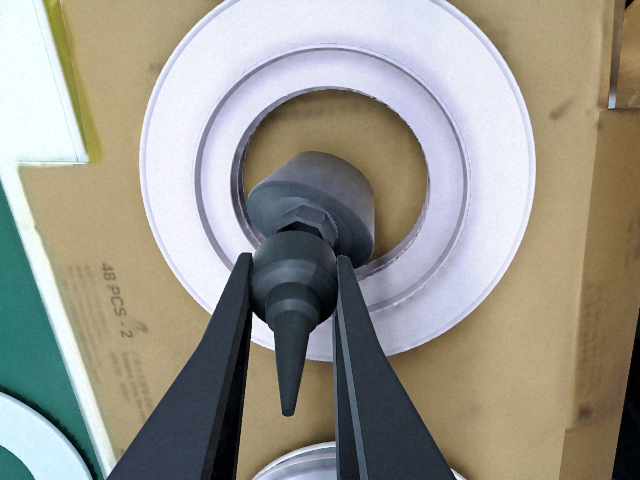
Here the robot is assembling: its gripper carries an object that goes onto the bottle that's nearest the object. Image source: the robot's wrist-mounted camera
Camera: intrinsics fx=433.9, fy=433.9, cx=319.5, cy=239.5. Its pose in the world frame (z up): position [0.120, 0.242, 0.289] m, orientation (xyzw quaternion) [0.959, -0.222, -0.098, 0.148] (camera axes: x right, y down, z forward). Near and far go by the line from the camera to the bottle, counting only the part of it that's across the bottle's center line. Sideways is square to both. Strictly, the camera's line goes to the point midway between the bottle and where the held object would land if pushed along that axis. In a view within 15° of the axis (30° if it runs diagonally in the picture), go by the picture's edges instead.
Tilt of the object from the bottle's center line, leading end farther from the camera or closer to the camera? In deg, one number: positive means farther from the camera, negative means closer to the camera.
-9
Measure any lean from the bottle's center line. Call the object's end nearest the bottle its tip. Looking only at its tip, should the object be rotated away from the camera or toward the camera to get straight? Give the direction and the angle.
Away from the camera, 9°
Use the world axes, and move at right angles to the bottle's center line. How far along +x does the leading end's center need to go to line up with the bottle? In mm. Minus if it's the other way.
+2.7
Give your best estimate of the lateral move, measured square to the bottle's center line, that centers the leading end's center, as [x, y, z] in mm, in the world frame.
[2.7, 3.5, 0.0]
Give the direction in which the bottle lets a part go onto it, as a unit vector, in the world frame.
[0.00, 0.00, -1.00]
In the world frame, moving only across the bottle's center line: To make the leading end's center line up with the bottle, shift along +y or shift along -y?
+y
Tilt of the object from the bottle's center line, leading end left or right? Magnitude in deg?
13 degrees left
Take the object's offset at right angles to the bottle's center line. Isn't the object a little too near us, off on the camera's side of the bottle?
No
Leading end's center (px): [294, 265]
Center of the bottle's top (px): [299, 248]
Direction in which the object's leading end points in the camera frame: [-0.02, -0.54, 0.84]
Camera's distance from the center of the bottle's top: 13.7 cm
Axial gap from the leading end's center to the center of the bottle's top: 4.2 mm
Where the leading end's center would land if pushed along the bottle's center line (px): [297, 260]
